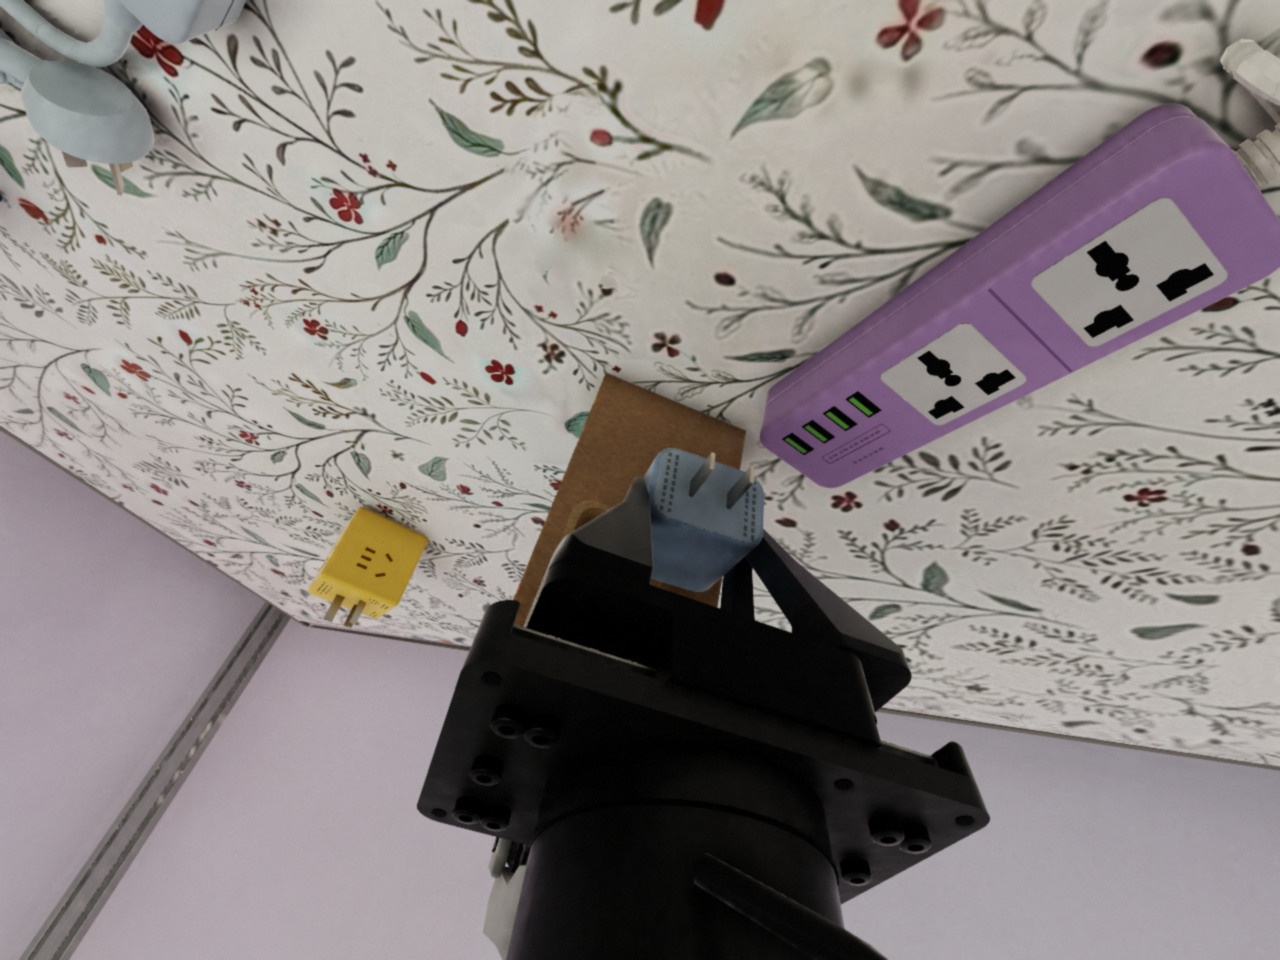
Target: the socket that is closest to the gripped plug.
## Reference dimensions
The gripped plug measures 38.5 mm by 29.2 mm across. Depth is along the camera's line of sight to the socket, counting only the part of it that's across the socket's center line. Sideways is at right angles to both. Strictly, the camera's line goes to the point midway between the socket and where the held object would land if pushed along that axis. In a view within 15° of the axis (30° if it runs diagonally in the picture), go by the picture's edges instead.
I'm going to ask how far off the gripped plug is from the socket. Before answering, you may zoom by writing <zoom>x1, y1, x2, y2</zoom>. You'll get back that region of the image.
<zoom>520, 460, 780, 720</zoom>
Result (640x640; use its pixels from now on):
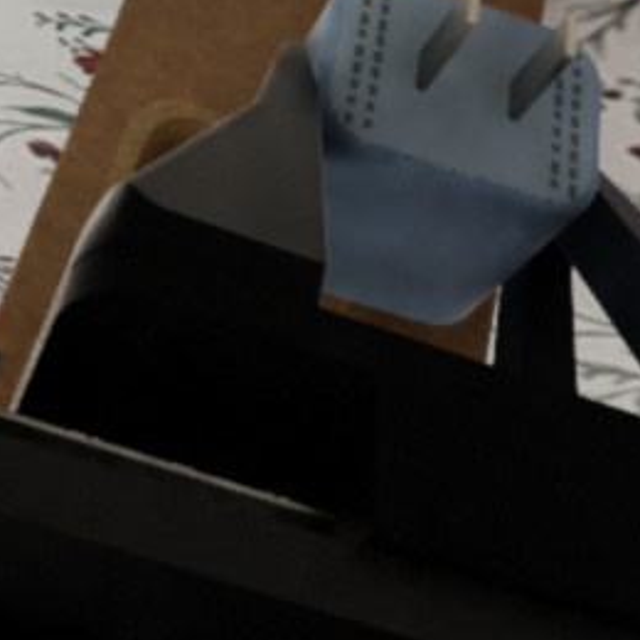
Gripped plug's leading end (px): x=360, y=216
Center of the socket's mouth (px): x=245, y=221
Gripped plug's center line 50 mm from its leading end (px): x=506, y=39
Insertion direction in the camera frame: [-0.30, 0.53, 0.80]
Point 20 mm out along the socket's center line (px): x=281, y=164
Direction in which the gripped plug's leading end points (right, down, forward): [-0.31, 0.53, 0.79]
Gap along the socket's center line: 18.5 mm
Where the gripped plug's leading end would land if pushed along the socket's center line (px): x=321, y=266
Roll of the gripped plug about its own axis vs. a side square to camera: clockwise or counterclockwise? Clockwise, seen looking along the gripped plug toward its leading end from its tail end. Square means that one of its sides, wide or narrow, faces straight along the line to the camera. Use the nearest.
Counterclockwise
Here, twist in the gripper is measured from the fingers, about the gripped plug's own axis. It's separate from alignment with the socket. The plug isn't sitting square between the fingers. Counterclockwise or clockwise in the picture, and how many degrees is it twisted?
Counterclockwise, 2°
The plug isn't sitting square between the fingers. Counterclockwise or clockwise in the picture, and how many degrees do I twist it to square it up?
Clockwise, 2°
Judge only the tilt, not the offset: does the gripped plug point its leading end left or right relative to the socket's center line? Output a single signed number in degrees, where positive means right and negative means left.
0
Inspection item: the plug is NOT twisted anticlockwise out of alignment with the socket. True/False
False
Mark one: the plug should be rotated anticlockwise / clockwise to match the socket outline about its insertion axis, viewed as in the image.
clockwise
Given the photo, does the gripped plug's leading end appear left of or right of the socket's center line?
Right
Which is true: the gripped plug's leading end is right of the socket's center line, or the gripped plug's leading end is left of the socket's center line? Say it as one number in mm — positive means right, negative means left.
+14.1
